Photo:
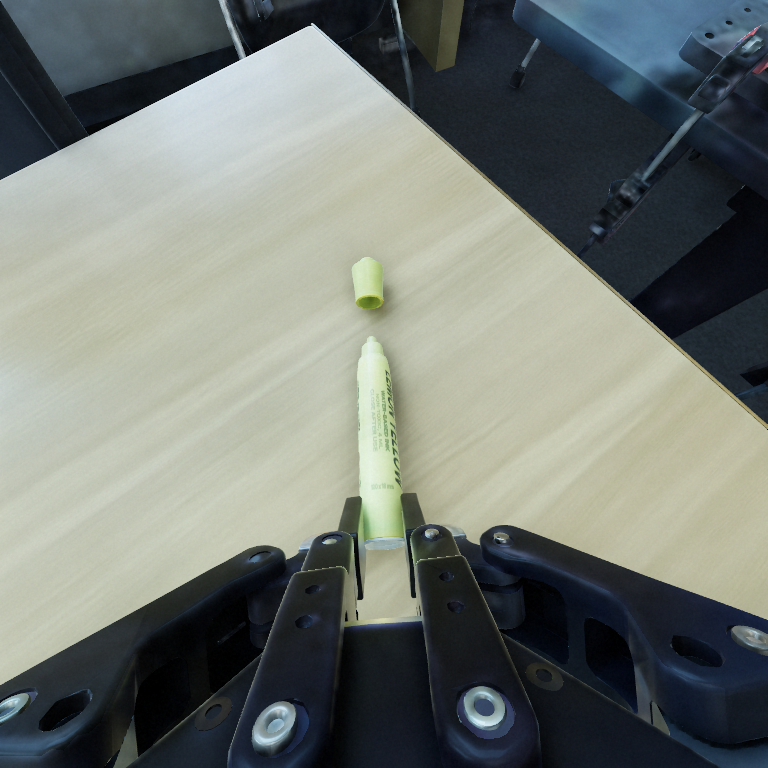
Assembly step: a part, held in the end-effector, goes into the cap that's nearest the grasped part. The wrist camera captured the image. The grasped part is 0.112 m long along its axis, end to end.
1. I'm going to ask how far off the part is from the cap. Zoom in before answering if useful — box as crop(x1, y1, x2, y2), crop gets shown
crop(310, 280, 450, 420)
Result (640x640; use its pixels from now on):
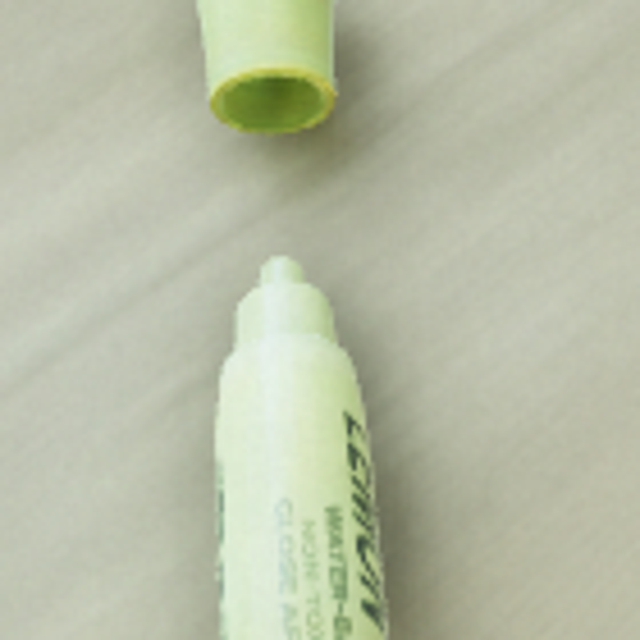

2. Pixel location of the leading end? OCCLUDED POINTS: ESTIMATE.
(280, 260)

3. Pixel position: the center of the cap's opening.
(272, 103)

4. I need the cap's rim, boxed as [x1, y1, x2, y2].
[221, 75, 324, 129]

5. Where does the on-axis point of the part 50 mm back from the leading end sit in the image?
(301, 594)

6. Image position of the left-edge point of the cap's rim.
(221, 106)

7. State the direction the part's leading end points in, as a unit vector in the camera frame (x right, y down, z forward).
[-0.07, -0.80, 0.59]

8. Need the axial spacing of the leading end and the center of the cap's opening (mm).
17 mm

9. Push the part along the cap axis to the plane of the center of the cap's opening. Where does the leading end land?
(273, 138)

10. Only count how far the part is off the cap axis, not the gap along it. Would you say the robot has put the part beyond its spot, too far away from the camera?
Yes

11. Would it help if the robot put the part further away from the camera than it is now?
No

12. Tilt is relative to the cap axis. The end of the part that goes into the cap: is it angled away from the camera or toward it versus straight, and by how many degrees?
Away from the camera, 19°

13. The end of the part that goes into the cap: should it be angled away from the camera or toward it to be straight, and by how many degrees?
Toward the camera, 19°
